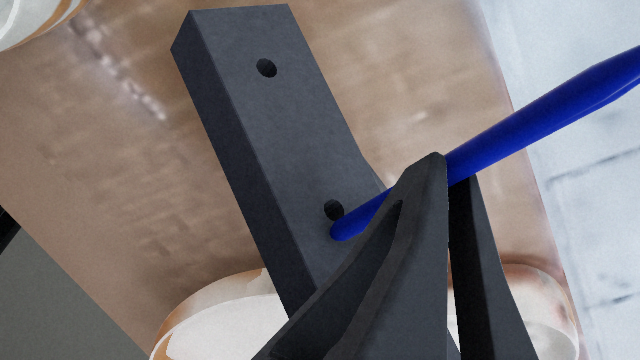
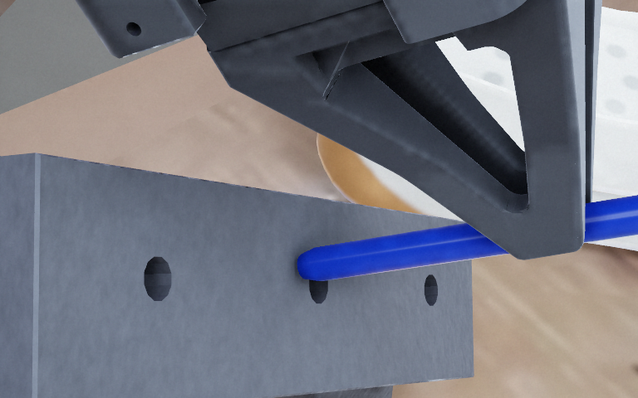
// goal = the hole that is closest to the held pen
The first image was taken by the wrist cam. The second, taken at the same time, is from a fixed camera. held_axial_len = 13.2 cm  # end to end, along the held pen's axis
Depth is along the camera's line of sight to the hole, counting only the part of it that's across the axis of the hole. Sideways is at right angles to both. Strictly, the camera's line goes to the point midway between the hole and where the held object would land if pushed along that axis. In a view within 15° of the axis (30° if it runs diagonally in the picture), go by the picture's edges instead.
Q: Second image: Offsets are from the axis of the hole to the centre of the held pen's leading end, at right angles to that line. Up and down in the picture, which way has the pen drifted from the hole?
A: Up
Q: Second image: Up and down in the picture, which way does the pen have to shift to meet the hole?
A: Down
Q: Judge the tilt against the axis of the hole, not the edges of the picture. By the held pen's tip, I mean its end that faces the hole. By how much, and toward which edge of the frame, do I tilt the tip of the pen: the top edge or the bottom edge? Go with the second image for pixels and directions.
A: 6° toward the top edge
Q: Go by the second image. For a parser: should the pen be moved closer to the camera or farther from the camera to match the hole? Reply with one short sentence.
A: It should be moved farther from the camera.
